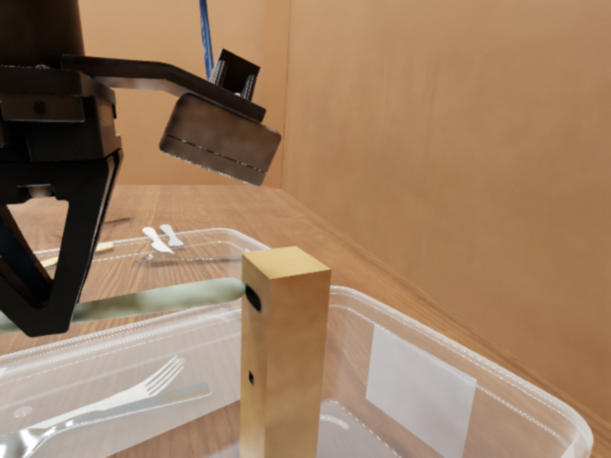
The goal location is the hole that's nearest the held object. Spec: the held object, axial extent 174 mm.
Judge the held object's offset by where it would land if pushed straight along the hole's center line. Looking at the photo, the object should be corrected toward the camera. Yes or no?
Yes
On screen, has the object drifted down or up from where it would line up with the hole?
Up
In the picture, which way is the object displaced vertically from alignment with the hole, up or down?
Up
